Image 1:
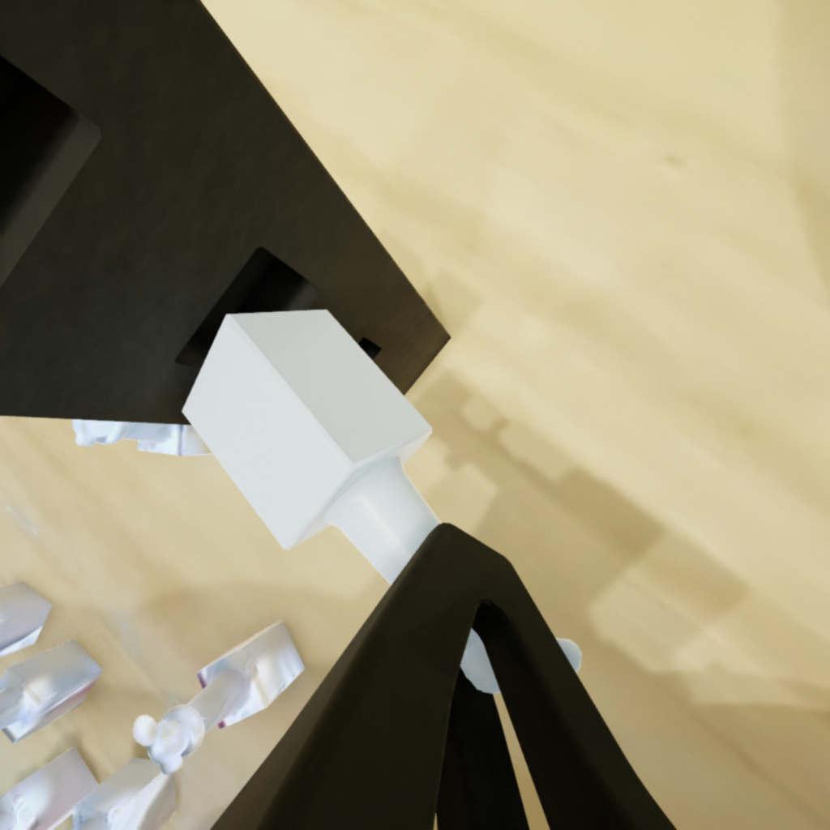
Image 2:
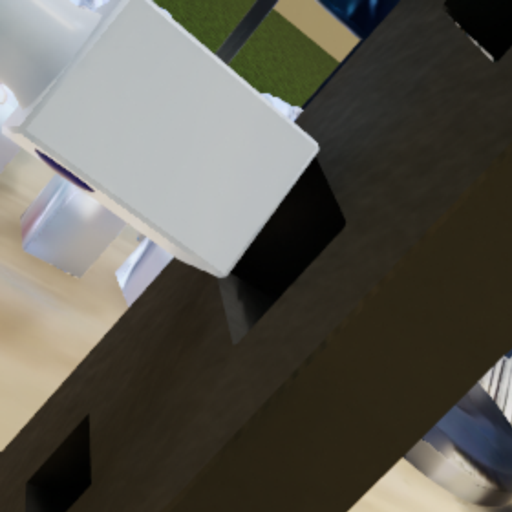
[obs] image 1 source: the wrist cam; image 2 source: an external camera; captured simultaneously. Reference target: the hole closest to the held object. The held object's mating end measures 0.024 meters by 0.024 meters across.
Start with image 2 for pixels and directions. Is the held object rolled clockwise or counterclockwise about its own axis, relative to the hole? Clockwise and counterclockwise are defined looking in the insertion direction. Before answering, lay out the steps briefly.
Across its leading end, its midline runs from [201, 270] to [294, 145]
Matched to the hole, that would run from [197, 261] to [301, 151]
So it's rolled about 24° counterclockwise
Answer: counterclockwise

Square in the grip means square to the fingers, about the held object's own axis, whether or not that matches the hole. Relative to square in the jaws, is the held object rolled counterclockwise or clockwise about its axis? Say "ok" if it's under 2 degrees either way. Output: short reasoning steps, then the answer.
Across its leading end, its midline runs from [201, 270] to [294, 145]
Square in the fingers, that would run from [200, 269] to [296, 145]
So it's rolled about 5° counterclockwise
Answer: counterclockwise

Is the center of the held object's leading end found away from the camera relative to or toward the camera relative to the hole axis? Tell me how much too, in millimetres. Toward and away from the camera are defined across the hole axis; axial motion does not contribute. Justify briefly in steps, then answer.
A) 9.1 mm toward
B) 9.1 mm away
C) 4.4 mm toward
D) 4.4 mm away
Image 2: leading end at [248, 207], hole at [275, 243]
Image 1: leading end at [255, 356], hole at [256, 322]
Let g be the gap along the axis, d the offset away from image 2's camera, and s the offset downward in image 2
s ≈ -2.4 mm
In image 2 it looks 6.4 mm out along the axis: 0.9 g + 0.43 d = 6.4
In image 1 it looks 5.0 mm across the axis (down is positive): 0.88 d - 0.48 s = 5.0
Solving: g = 5.0 mm, d = 4.4 mm
Answer: D

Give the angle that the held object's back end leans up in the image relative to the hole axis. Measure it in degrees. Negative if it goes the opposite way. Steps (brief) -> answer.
Leading end at [248, 207]
30 mm back along its center line: [80, 76]
If it were straight, that would be at [75, 90]
The difference has a component of 15.6 px up in the image
At about 7.31 px/mm, that's 15.6 / 7.31 = 2.1 mm
Its back end leans asin(2.1 / 30) = 4° that way, so its leading end points down in the image
Answer: 4

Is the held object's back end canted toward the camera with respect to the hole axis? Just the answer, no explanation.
no

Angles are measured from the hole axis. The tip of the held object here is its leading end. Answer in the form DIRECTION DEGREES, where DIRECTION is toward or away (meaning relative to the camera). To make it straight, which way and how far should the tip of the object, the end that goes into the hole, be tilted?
away 6

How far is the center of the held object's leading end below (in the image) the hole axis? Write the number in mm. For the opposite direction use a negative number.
-2.4

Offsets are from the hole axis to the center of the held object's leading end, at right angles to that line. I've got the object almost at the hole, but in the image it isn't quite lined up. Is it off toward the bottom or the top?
top
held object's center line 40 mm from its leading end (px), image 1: [388, 520]
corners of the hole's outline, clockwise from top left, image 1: [259, 244], [322, 290], [253, 380], [172, 362]
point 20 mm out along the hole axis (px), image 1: [328, 386]
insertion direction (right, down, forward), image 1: [-0.74, -0.64, 0.21]
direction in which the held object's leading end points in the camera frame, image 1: [-0.65, -0.73, 0.23]
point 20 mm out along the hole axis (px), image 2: [165, 172]
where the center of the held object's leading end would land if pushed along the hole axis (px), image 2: [273, 224]
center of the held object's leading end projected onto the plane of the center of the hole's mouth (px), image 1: [238, 341]
